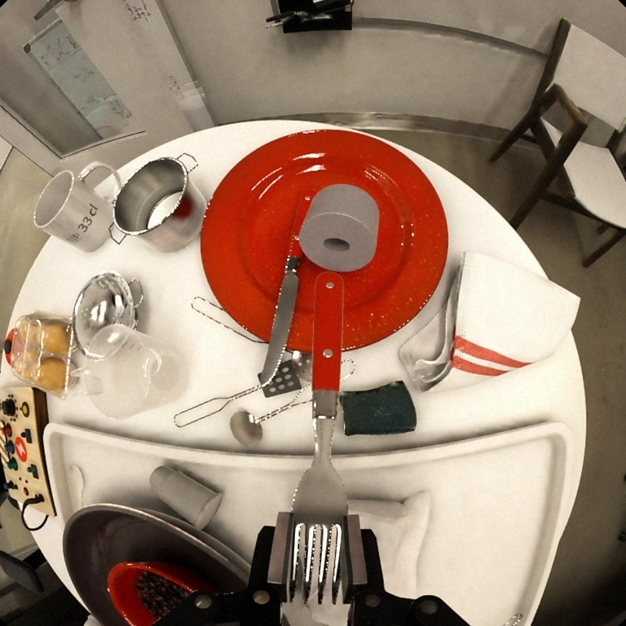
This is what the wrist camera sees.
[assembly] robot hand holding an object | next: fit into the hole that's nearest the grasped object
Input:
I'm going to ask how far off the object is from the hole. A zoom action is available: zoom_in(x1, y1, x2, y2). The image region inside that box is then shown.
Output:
zoom_in(250, 200, 410, 360)
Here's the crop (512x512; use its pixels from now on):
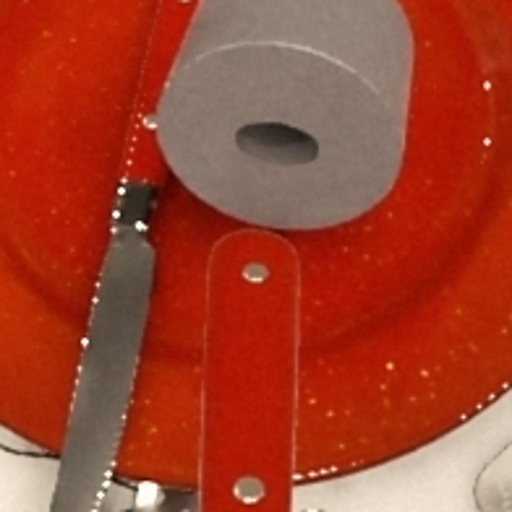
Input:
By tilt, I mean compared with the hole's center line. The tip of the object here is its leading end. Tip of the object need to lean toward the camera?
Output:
Yes
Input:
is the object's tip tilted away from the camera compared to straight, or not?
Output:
yes
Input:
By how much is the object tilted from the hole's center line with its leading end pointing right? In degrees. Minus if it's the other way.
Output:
-8
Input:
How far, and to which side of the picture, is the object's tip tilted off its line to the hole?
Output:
8° to the left
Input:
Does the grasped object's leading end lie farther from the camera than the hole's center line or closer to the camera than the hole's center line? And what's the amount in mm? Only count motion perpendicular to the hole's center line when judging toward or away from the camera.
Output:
Closer, 4.5 mm
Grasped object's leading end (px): [254, 236]
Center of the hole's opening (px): [277, 144]
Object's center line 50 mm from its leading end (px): [248, 424]
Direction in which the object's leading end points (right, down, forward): [0.06, -0.76, 0.65]
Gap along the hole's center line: 35.1 mm
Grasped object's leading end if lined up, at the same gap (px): [250, 249]
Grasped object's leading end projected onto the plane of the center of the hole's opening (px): [281, 131]
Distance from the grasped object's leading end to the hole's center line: 4.5 mm
